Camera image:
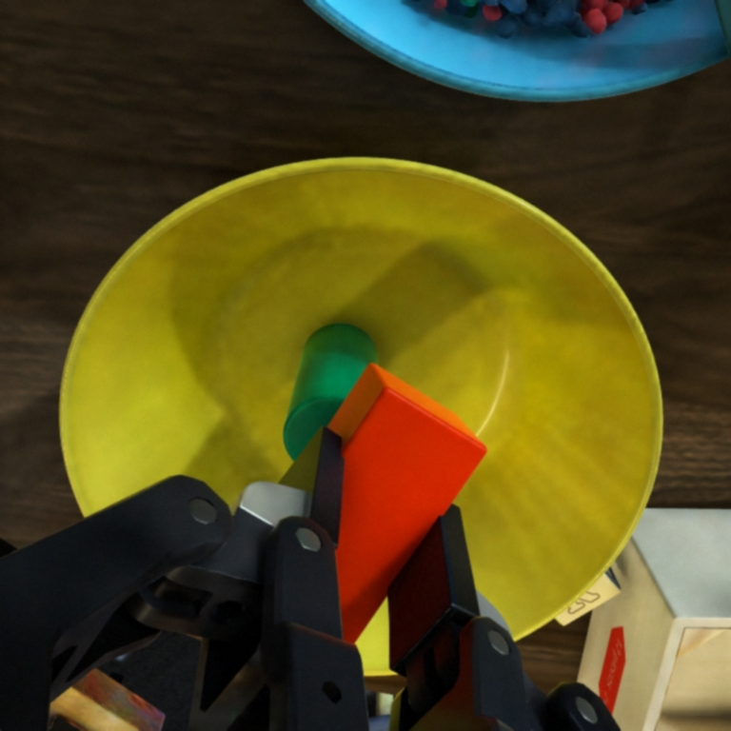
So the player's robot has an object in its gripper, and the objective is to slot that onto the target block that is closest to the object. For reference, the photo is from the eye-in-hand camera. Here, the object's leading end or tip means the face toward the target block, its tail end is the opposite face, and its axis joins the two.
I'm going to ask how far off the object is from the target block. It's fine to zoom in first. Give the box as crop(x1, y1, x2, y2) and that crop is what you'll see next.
crop(250, 280, 590, 620)
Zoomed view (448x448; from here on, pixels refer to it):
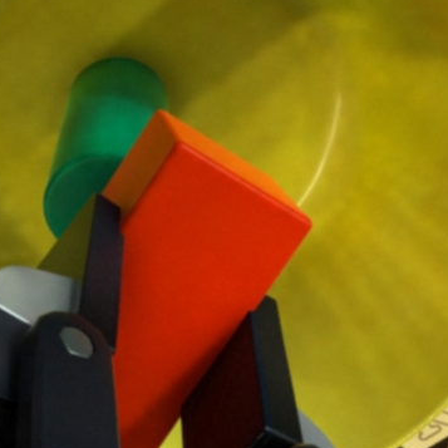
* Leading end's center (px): (135, 261)
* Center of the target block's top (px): (106, 210)
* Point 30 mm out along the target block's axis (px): (97, 293)
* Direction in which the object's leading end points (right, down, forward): [-0.12, -0.21, 0.97]
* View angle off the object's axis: 23°
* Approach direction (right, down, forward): [0.01, -0.42, 0.91]
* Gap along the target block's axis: 16 mm
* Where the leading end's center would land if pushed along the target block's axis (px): (137, 221)
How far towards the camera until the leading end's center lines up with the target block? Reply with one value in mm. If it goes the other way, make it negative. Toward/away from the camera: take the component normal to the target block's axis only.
2
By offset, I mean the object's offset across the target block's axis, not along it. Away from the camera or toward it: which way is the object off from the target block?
away
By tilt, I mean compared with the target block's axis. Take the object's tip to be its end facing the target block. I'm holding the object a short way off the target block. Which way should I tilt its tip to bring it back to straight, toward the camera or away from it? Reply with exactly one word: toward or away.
toward
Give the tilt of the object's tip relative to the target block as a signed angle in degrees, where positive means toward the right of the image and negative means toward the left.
-7°
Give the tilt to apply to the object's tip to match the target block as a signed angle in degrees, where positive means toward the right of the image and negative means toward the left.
+7°
